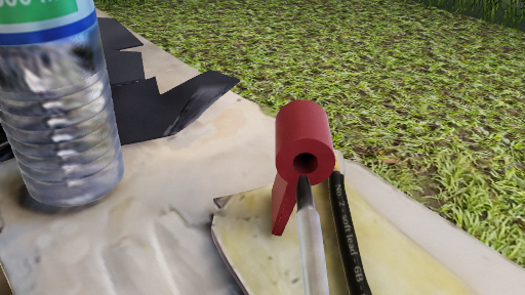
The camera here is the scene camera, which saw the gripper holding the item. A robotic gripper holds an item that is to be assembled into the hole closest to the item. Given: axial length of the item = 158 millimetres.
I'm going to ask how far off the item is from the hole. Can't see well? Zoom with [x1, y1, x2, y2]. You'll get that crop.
[230, 130, 350, 250]
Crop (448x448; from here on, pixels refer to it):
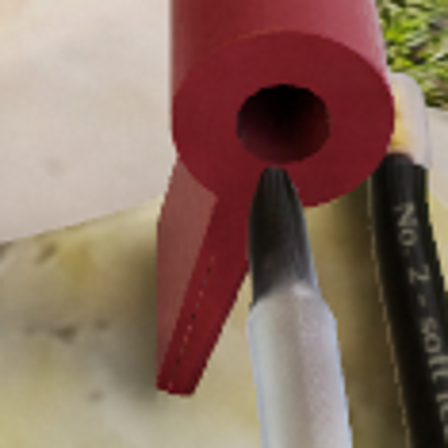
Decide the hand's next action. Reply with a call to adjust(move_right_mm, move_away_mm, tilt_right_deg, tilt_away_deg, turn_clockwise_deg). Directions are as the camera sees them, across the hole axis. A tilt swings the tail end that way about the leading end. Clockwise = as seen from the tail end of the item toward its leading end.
adjust(1.6, -2.0, 0, -9, 0)
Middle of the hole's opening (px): [282, 124]
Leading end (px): [274, 174]
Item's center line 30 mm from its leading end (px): [293, 369]
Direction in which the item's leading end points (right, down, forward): [-0.01, -0.68, 0.73]
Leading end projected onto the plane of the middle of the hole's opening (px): [271, 138]
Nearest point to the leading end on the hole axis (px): [286, 160]
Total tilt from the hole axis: 9°
